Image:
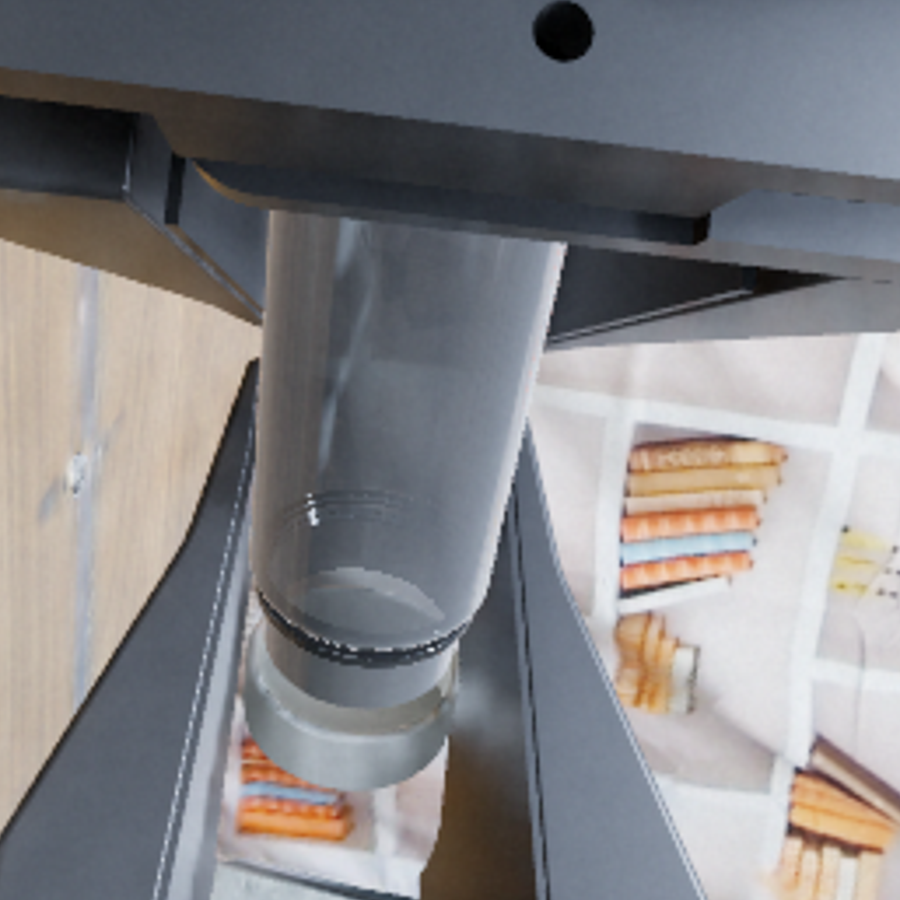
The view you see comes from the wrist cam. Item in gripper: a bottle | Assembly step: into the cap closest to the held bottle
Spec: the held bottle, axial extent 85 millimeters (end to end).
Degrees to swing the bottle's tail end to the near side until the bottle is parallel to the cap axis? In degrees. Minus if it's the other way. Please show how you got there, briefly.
Leading end at (359, 631)
50 mm back along its center line: (399, 352)
If it were straight, that would be at (400, 344)
The difference has a component of 7.3 px to the near side
At about 2.83 px/mm, that's 7.3 / 2.83 = 2.6 mm
Its tail end leans asin(2.6 / 50) = 3° that way, so its leading end points to the far side
Final answer: -3
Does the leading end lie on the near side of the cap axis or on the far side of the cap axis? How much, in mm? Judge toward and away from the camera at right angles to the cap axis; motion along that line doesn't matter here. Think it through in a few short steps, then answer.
Leading end at (359, 631), cap at (354, 652)
Gap along the axis ≈ 6.2 mm
Pushed straight in, it lands at (354, 661)
Its miss has a component of 8.5 px to the near side
Scale that way ≈ 4.39 px/mm
Offset = 8.5 / 4.39 = 1.9 mm
Final answer: near side, 1.9 mm
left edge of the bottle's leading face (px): (265, 618)
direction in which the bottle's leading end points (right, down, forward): [-0.12, 0.88, 0.46]
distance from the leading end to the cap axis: 1.9 mm
